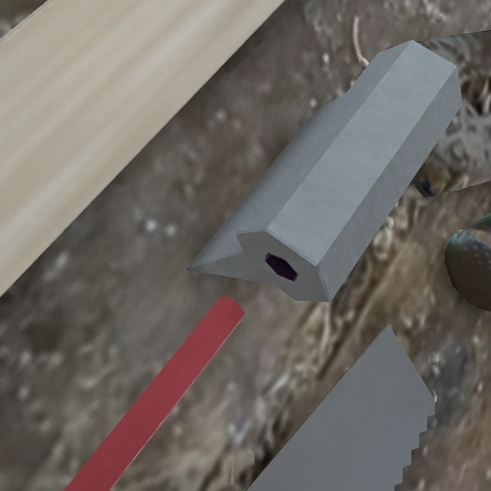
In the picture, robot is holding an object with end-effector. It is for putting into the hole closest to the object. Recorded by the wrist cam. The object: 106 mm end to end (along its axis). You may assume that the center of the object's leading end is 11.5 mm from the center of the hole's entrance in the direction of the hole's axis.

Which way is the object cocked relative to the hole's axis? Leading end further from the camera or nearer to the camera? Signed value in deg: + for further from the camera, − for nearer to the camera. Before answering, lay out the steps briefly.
If it were straight, the object would be seen about 71° from end-on
It's seen about 63° from end-on
Its rear end leans 71 - 63 = 8° nearer to the camera, so its leading end points further from the camera
So: 8
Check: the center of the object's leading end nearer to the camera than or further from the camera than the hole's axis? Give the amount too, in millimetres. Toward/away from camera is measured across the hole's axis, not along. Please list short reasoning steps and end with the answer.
Leading end at (232, 307), hole at (281, 267)
Gap along the axis ≈ 11.5 mm
Pushed straight in, it lands at (267, 260)
Its miss has a component of 3.6 px further from the camera
Scale that way ≈ 2.09 px/mm
Offset = 3.6 / 2.09 = 1.7 mm
So: further, 1.7 mm
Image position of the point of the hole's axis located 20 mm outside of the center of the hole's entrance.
(218, 353)
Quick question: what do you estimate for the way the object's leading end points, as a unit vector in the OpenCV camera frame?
[0.59, -0.55, 0.59]
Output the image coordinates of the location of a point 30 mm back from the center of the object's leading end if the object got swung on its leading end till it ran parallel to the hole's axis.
(125, 450)
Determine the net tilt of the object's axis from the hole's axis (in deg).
8°
